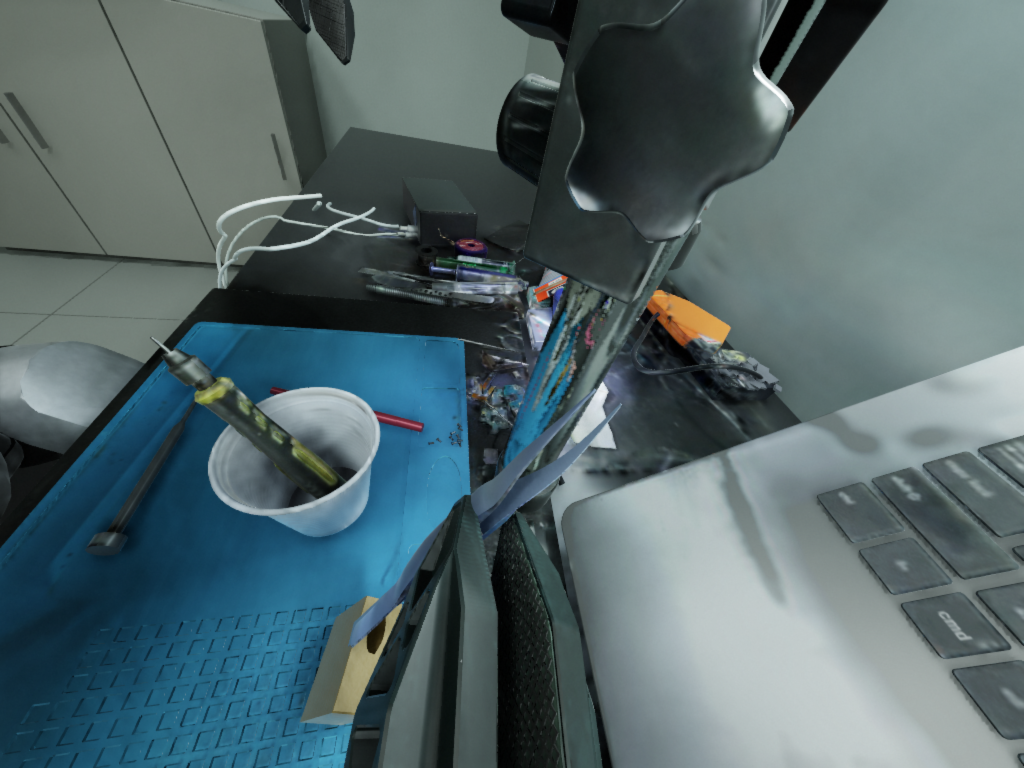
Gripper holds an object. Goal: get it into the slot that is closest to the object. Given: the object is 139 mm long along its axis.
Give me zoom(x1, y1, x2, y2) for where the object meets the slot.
zoom(290, 570, 420, 700)
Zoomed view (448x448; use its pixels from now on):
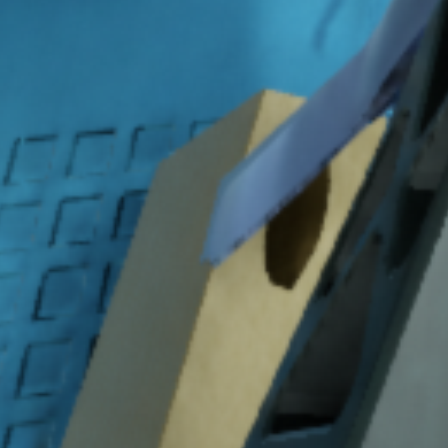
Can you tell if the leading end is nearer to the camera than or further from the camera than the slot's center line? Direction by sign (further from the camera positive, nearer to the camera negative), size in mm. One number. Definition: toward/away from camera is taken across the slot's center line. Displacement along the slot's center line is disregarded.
-9
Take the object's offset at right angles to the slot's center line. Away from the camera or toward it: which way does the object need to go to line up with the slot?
away
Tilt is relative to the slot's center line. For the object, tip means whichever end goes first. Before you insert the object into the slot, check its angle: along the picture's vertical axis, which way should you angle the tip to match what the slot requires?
Up
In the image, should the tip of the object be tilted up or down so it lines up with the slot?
up
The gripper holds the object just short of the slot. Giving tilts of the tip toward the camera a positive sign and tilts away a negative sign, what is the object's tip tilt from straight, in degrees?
+1.8°
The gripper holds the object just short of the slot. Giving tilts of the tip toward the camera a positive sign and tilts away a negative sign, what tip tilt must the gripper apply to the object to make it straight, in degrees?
-1.8°
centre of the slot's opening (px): (298, 212)
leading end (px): (215, 222)
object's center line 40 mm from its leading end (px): (371, 81)
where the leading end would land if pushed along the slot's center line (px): (210, 225)
